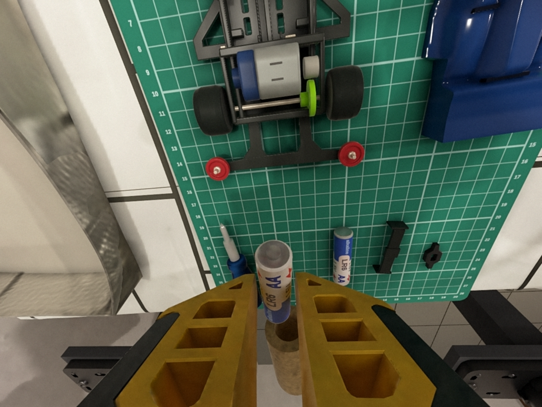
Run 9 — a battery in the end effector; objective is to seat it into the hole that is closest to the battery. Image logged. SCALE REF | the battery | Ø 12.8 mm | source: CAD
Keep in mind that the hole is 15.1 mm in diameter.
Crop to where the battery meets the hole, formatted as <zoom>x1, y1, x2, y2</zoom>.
<zoom>230, 210, 390, 370</zoom>
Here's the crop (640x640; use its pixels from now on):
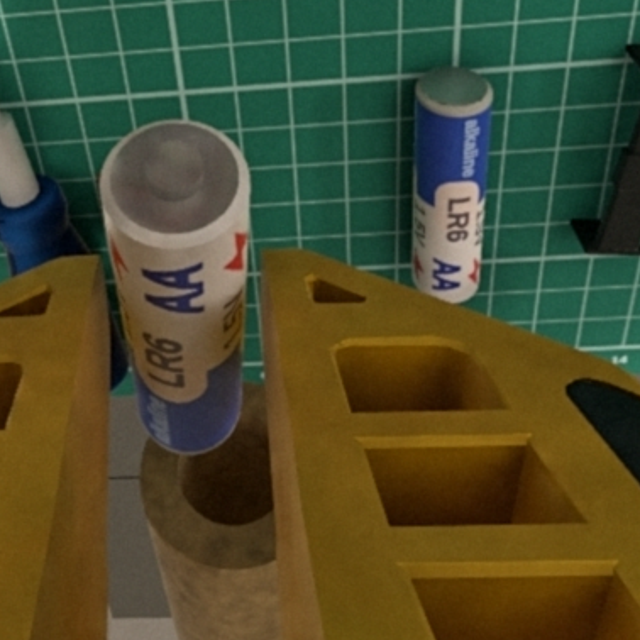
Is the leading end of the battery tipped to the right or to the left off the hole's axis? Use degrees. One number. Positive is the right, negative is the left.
-3
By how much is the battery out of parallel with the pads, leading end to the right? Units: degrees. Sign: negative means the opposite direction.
0
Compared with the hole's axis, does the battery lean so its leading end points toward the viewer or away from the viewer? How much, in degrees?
Away, 14°
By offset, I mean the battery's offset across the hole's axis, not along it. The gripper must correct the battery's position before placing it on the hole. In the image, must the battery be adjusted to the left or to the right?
To the right
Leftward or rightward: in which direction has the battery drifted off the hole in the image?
Leftward
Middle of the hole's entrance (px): [233, 466]
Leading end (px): [189, 401]
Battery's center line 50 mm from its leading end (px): [173, 170]
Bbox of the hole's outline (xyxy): [177, 413, 290, 525]
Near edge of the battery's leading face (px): [197, 457]
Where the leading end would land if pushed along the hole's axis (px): [203, 476]
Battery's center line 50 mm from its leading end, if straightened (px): [126, 77]
